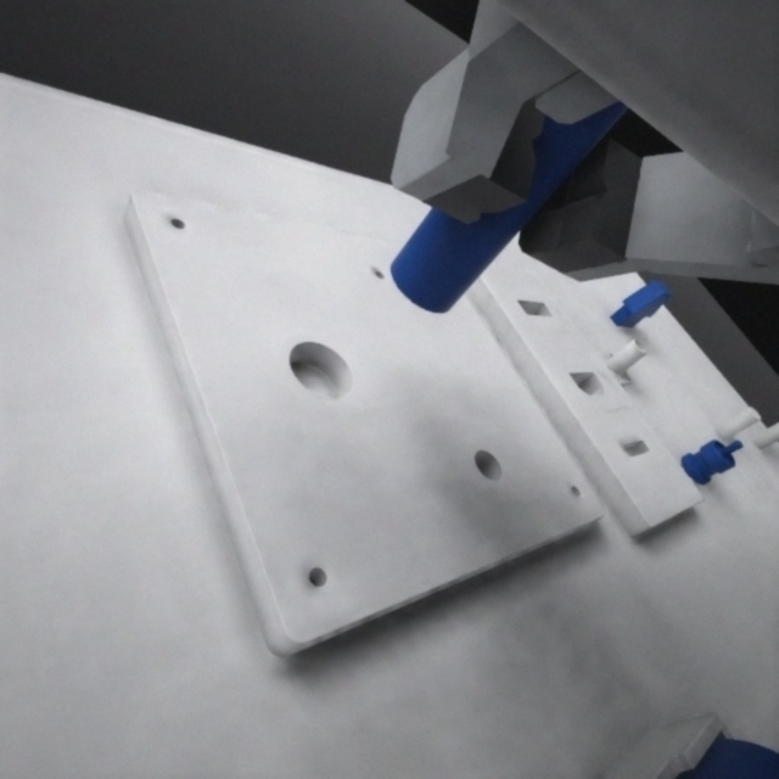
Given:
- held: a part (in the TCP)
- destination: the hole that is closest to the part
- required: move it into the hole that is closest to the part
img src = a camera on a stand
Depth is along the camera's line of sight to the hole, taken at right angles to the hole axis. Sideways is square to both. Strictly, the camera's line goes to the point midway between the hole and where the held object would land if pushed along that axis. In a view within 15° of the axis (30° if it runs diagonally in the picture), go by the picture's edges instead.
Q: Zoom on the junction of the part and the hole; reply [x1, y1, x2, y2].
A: [300, 90, 680, 470]
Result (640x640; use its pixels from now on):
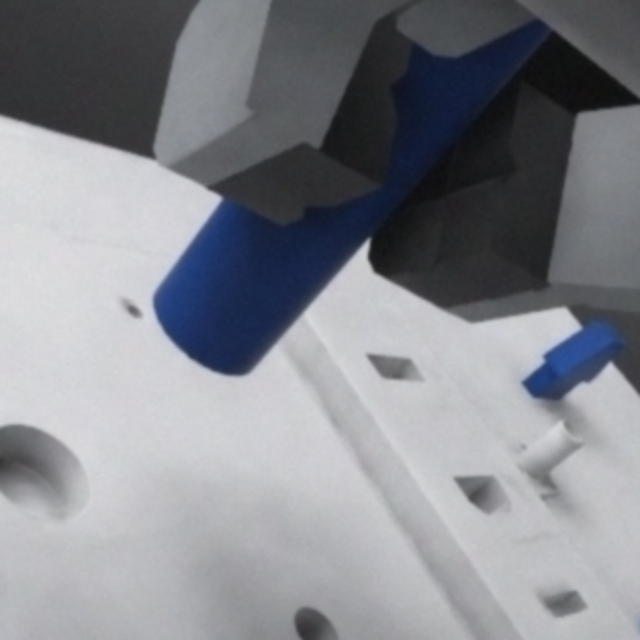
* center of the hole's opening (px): [39, 470]
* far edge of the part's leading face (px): [219, 309]
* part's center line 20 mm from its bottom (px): [304, 206]
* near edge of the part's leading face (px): [185, 357]
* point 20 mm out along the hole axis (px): [112, 374]
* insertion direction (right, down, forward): [-0.53, 0.59, 0.61]
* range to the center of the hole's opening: 13.2 cm
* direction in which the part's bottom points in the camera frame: [-0.53, 0.59, 0.61]
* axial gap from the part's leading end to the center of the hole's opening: 30.2 mm
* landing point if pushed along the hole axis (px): [84, 478]
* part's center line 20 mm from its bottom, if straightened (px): [304, 206]

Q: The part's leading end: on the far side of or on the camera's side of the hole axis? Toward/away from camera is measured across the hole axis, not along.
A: far side

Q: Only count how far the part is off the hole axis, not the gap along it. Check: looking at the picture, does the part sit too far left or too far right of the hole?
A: Too far right

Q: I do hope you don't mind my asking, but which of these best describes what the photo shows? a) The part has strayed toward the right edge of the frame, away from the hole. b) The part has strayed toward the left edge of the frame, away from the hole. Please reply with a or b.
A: a

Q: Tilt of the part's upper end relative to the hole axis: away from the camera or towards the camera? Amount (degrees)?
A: 0 deg
